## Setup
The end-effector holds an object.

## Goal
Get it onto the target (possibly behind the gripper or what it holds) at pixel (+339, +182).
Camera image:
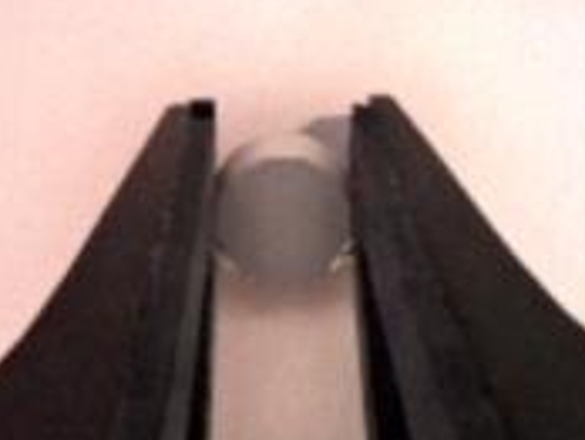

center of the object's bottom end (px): (282, 193)
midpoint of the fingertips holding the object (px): (282, 147)
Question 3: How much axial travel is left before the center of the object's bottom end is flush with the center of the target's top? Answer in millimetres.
Unclear when looking along the axis: roughly 0 to 9 mm. A side view would settle it.
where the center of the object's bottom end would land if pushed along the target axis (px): (281, 188)
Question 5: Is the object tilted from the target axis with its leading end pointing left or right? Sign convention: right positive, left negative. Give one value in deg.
0
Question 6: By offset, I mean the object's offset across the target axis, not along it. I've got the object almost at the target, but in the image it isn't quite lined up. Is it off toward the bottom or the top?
bottom
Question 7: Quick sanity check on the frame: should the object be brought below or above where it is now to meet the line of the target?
Above
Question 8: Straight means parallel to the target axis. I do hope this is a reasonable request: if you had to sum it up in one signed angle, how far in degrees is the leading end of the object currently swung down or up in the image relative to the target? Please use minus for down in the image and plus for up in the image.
+29°
